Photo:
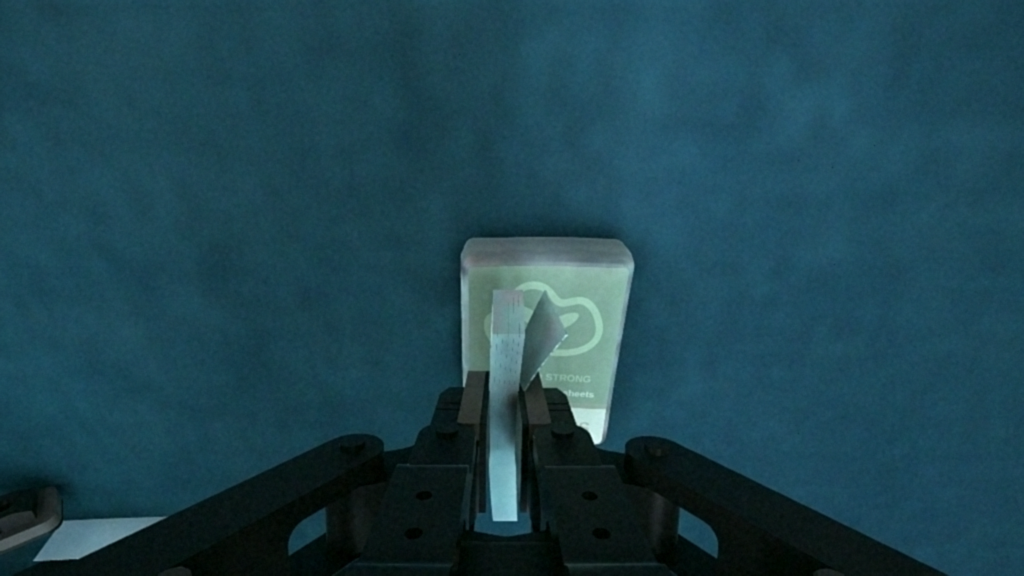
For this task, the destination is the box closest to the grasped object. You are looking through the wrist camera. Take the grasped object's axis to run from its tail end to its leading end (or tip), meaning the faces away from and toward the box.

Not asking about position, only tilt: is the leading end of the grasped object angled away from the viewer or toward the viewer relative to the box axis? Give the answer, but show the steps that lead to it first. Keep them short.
Leading end at [510, 391]
10 mm back along its center line: [510, 416]
If it were straight, that would be at [510, 413]
The difference has a component of 2.3 px away from the viewer
At about 2.65 px/mm, that's 2.3 / 2.65 = 0.9 mm
Its tail end leans asin(0.9 / 10) = 5° that way, so its leading end points toward the viewer
Final answer: toward
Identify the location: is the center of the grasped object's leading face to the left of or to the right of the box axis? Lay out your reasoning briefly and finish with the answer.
Leading end at [510, 391], box at [542, 363]
Gap along the axis ≈ 20.0 mm
Pushed straight on, it lands at [509, 352]
Its miss has a component of 32.3 px to the left
Scale that way ≈ 2.97 px/mm
Offset = 32.3 / 2.97 = 10.9 mm
Final answer: left
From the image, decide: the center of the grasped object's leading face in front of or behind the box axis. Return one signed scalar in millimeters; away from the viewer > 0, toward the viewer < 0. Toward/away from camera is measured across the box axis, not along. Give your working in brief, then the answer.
Leading end at [510, 391], box at [542, 363]
Gap along the axis ≈ 20.0 mm
Pushed straight on, it lands at [509, 352]
Its miss has a component of 13.3 px toward the viewer
Scale that way ≈ 2.41 px/mm
Offset = 13.3 / 2.41 = 5.5 mm
Final answer: -5.5
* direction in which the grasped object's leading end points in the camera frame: [-0.02, -0.56, 0.83]
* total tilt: 5 deg
